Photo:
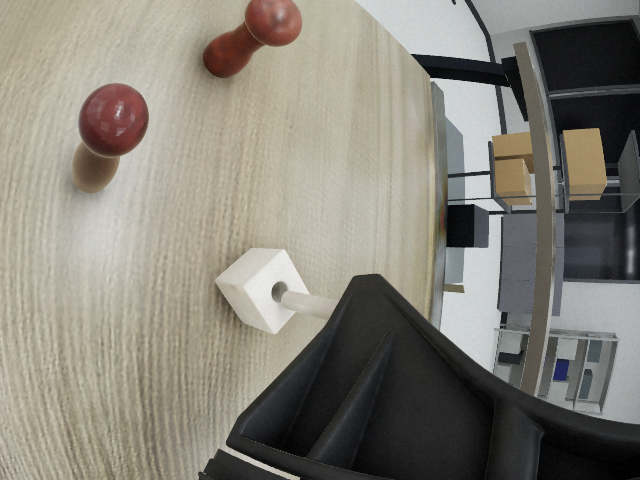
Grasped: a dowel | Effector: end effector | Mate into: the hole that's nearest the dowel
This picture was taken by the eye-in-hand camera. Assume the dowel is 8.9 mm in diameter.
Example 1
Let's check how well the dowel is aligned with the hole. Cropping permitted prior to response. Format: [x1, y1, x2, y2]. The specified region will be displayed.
[240, 230, 340, 330]
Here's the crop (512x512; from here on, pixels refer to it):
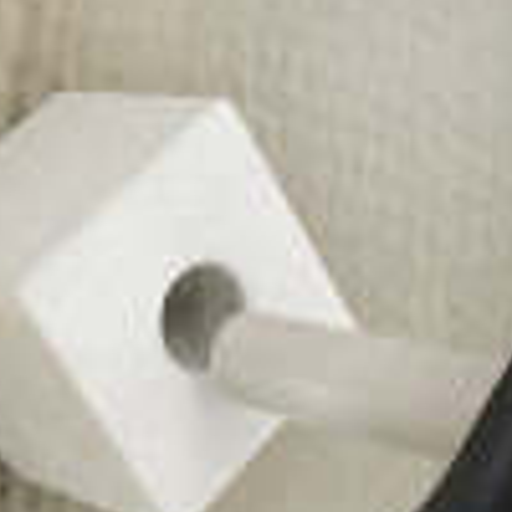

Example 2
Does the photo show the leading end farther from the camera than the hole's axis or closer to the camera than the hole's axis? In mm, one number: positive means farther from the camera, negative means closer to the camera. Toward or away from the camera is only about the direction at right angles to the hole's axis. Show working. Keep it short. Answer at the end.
Leading end at [245, 357], hole at [208, 319]
Gap along the axis ≈ 2.2 mm
Pushed straight in, it lands at [230, 353]
Its miss has a component of 28.6 px farther from the camera
Scale that way ≈ 8.32 px/mm
Offset = 28.6 / 8.32 = 3.4 mm
=> 3.4

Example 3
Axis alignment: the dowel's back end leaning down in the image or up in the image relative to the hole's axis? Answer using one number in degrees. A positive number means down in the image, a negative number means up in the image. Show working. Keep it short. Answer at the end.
Leading end at [245, 357]
20 mm back along its center line: [401, 395]
If it were straight, that would be at [403, 391]
The difference has a component of 4.0 px down in the image
At about 12.07 px/mm, that's 4.0 / 12.07 = 0.3 mm
Its back end leans asin(0.3 / 20) = 1° that way, so its leading end points up in the image
=> 1

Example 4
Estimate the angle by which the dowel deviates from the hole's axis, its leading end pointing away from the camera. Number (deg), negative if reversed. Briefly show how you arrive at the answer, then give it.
If it were straight, the dowel would be seen about 41° from end-on
It's seen about 41° from end-on
Its back end leans 41 - 41 = 0°
=> 0
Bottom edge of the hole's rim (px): [196, 374]
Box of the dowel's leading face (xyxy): [207, 309, 282, 404]
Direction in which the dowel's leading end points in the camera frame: [-0.71, -0.02, 0.70]
